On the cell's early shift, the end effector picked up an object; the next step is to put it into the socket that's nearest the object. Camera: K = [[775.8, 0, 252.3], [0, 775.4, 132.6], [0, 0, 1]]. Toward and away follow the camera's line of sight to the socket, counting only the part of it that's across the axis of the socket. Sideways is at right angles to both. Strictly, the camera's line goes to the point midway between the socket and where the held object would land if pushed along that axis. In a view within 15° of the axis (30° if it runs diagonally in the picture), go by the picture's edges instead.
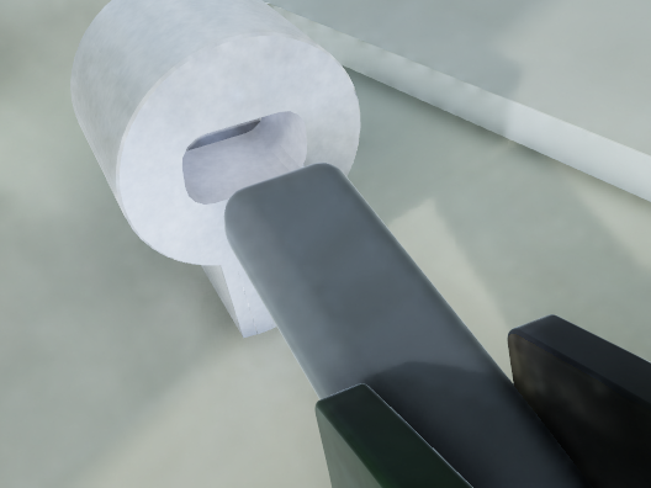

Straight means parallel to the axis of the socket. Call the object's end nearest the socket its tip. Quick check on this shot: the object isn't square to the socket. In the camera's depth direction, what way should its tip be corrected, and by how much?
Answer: Away from the camera, 9.4°
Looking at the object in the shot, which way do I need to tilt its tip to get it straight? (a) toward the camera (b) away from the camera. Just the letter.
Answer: b
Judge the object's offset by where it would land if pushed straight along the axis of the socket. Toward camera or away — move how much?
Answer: 2 mm toward the camera.
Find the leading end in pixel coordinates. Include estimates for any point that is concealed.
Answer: (275, 191)
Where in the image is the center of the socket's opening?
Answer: (246, 158)
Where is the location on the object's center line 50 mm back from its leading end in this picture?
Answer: (432, 420)
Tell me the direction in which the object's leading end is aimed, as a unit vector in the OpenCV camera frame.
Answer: [-0.42, -0.59, 0.69]
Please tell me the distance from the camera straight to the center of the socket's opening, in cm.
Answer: 15.1 cm
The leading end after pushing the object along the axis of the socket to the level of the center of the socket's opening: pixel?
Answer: (251, 162)
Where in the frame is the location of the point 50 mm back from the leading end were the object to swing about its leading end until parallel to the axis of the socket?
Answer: (433, 385)
